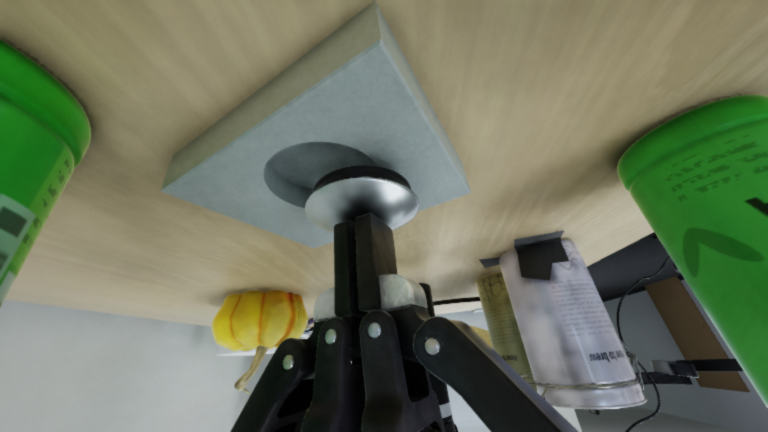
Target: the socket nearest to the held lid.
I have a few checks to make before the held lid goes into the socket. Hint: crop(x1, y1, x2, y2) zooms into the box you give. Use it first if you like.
crop(210, 0, 550, 340)
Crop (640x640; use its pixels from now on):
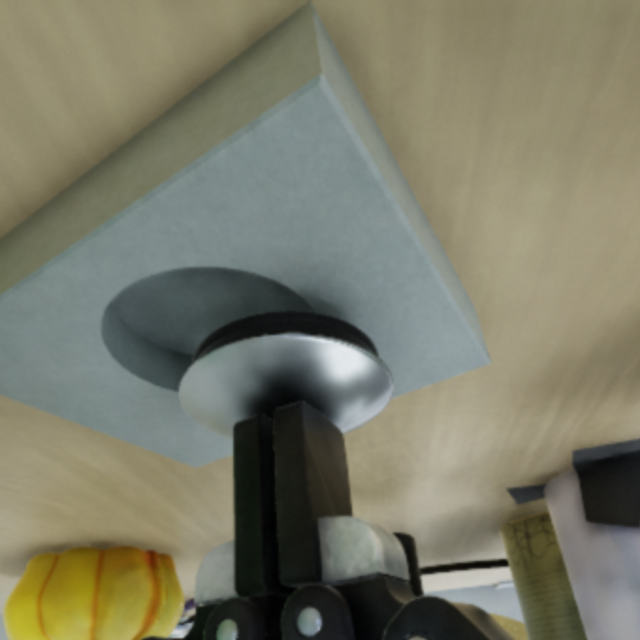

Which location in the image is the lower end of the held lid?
(287, 370)

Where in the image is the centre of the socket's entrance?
(216, 343)

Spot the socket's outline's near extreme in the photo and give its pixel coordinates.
(206, 266)

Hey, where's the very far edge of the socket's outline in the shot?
(223, 396)

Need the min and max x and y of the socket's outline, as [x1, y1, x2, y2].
[101, 267, 322, 395]

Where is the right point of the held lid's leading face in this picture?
(377, 369)

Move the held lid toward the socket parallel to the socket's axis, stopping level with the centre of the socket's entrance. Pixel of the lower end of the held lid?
(284, 339)

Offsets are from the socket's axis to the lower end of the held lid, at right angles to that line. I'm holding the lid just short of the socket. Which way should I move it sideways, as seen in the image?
Left.

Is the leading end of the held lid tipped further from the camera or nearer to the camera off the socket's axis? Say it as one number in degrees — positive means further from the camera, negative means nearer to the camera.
1
